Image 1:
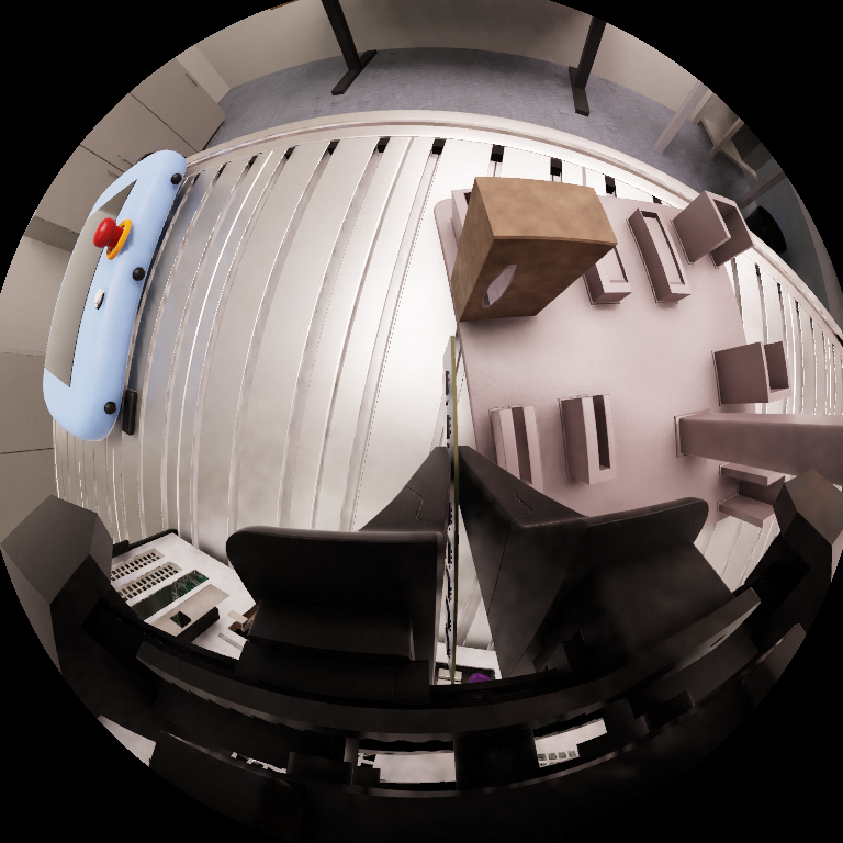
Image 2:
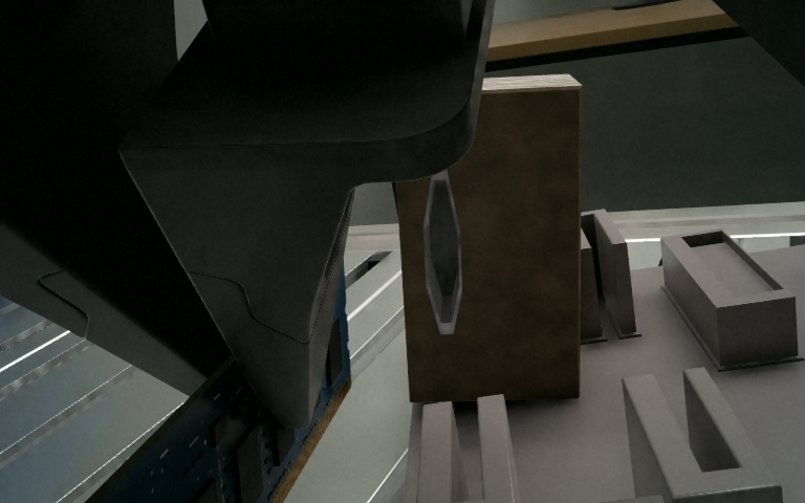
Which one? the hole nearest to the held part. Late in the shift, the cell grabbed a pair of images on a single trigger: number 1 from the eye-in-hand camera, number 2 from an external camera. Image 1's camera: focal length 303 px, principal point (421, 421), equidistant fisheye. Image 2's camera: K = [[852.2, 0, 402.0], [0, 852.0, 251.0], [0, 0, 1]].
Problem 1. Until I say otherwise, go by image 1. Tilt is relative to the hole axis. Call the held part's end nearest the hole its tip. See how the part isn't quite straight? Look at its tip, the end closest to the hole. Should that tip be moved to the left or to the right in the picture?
Left
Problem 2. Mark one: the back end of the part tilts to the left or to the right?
left
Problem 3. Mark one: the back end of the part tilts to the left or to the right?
left
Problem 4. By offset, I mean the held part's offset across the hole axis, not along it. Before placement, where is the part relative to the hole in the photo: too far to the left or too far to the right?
It's too far to the left.
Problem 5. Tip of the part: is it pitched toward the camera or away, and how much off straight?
Away, 4°
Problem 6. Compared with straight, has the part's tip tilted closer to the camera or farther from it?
Farther from the camera.
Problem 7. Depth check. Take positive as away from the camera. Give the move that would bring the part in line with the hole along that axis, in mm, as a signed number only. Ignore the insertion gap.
-3
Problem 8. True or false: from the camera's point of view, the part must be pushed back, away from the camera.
False
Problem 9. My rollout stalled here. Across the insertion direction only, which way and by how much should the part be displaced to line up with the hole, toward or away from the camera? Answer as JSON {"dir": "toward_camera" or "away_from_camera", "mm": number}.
{"dir": "toward_camera", "mm": 3}
